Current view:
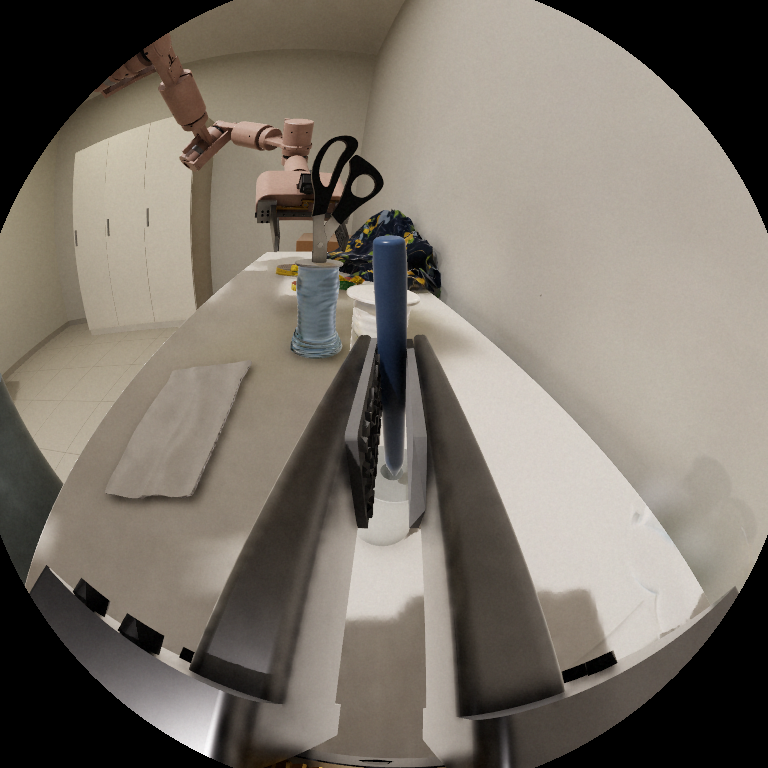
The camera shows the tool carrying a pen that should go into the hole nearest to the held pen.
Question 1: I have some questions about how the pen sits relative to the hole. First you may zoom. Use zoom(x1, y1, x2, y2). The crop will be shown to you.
zoom(340, 400, 460, 520)
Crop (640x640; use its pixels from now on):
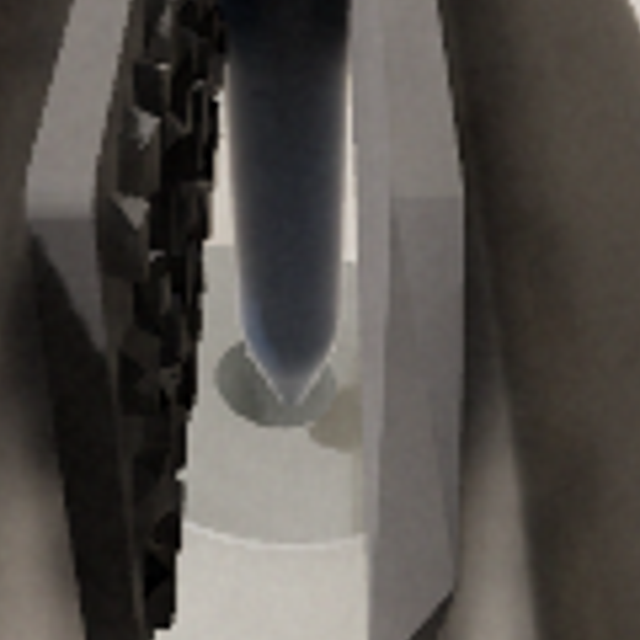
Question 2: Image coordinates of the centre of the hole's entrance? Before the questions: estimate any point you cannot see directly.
(276, 381)
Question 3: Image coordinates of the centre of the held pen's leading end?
(291, 403)
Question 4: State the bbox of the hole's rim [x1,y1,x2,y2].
[215, 335, 336, 428]
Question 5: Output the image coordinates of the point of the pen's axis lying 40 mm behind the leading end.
(285, 90)
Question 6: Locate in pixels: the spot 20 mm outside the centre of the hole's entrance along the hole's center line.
(309, 229)
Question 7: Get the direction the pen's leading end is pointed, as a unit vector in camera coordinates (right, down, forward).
[0.04, 0.75, 0.66]
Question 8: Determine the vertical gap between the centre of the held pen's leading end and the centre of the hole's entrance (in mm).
7.3 mm
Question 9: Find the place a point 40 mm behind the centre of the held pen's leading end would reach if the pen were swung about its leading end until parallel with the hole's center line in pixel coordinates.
(376, 32)
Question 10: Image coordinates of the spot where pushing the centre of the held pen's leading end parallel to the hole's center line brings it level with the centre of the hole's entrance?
(279, 453)
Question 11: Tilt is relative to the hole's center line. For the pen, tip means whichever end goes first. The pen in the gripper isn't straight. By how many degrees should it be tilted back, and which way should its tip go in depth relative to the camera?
10.3°, tip toward the camera
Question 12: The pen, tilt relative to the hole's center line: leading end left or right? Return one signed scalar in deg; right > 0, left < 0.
+7.2
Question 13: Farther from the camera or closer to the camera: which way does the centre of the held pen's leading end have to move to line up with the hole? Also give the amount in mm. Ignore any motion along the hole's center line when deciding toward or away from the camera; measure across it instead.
Farther, 8.3 mm
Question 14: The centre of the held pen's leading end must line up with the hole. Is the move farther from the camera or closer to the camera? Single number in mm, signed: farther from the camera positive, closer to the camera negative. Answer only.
+8.3
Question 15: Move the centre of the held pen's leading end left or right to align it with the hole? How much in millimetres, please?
Left, 1.7 mm
